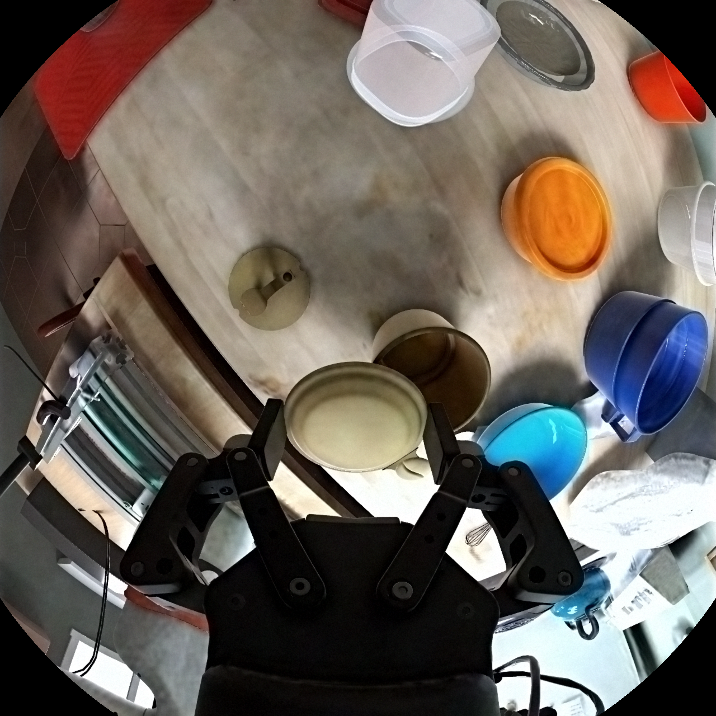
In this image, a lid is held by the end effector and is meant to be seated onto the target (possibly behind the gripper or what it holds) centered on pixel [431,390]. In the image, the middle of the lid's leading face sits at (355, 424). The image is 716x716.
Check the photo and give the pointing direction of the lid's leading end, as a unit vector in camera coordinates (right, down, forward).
[0.00, -0.50, 0.87]

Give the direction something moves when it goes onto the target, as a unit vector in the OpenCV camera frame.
[0.00, -0.43, 0.90]

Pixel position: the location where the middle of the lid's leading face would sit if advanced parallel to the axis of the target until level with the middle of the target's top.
(355, 411)

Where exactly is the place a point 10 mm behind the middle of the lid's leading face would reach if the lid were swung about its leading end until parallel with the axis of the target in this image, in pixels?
(355, 436)

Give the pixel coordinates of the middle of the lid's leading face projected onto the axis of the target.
(435, 402)

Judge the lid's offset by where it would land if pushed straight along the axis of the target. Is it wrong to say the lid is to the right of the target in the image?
Yes

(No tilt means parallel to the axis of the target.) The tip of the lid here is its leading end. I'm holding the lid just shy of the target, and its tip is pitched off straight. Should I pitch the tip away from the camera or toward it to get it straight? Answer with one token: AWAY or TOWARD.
AWAY

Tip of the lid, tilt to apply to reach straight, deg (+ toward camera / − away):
-4°

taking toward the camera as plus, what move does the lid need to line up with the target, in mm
+4.4 mm
